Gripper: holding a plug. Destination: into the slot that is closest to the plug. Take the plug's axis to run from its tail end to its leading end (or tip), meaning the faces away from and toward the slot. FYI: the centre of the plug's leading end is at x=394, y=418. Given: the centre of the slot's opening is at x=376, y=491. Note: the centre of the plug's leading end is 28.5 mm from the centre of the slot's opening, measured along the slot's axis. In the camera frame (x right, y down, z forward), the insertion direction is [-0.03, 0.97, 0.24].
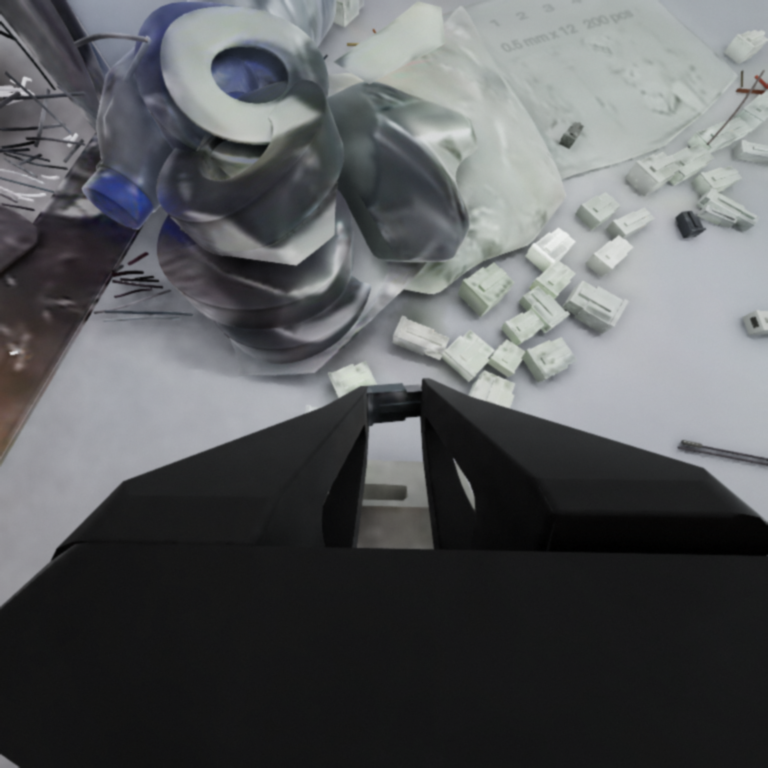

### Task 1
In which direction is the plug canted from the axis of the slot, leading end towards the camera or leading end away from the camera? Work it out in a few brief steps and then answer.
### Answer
If it were straight, the plug would be seen about 69° from end-on
It's seen about 58° from end-on
Its tail end leans 69 - 58 = 11° towards the camera, so its leading end points away from the camera
Answer: Away

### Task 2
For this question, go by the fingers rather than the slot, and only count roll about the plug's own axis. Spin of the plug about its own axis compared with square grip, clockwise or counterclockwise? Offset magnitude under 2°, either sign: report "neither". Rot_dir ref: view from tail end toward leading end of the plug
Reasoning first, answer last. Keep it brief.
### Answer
Across its leading end, its midline runs from x=366, y=421 to x=421, y=416
Square in the fingers, that would run from x=365, y=418 to x=422, y=419
So it's rolled about 12° counterclockwise
Answer: Counterclockwise

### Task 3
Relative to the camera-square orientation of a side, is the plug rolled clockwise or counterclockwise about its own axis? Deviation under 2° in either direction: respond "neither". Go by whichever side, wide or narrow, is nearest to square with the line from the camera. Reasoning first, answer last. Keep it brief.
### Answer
Across its leading end, its midline runs from x=366, y=421 to x=421, y=416
Square to the camera, that would run from x=365, y=417 to x=422, y=419
So it's rolled about 13° counterclockwise
Answer: Counterclockwise

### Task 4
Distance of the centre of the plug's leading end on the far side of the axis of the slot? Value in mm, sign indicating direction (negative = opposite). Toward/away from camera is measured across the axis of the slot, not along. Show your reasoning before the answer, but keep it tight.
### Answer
Leading end at x=394, y=418, slot at x=376, y=491
Gap along the axis ≈ 28.5 mm
Pushed straight in, it lands at x=391, y=492
Its miss has a component of 0.2 px away from the camera
Scale that way ≈ 1.59 px/mm
Offset = 0.2 / 1.59 = 0.1 mm
Answer: 0.1

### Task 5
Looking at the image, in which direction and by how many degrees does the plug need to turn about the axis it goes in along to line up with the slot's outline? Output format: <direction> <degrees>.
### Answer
clockwise 11

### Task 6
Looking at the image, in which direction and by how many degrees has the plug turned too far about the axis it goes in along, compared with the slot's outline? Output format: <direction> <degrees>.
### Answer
counterclockwise 11
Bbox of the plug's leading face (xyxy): [365, 412, 422, 426]
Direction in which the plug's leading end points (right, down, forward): [-0.01, 0.90, 0.43]
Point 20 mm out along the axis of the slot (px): x=378, y=441
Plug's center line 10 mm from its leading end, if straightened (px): x=395, y=390
